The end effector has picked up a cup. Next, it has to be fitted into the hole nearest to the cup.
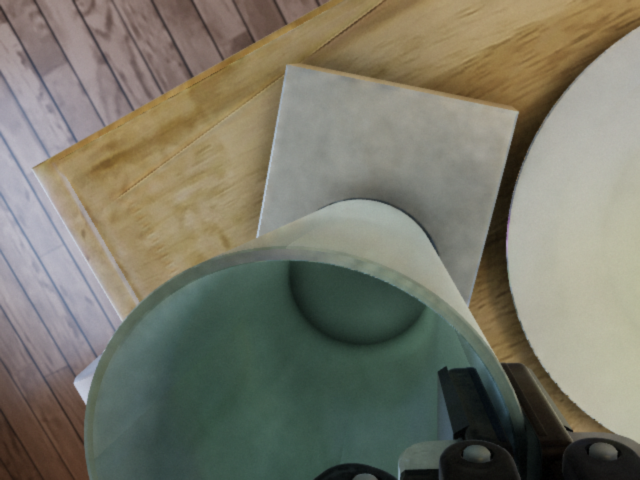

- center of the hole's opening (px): (361, 276)
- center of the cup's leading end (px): (360, 274)
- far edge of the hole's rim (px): (337, 346)
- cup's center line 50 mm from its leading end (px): (344, 324)
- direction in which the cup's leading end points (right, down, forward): [0.15, -0.25, 0.96]
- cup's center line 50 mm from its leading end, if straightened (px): (343, 323)
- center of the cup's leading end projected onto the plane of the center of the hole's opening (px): (362, 269)
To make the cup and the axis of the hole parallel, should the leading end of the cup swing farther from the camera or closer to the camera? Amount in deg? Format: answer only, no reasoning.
0 degrees
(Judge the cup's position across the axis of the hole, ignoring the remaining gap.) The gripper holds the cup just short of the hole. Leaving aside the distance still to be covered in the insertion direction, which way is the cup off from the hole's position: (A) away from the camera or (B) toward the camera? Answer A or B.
B
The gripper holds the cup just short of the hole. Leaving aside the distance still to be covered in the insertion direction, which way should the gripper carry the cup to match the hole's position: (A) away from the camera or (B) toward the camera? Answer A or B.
A
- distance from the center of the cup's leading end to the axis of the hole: 2.7 mm
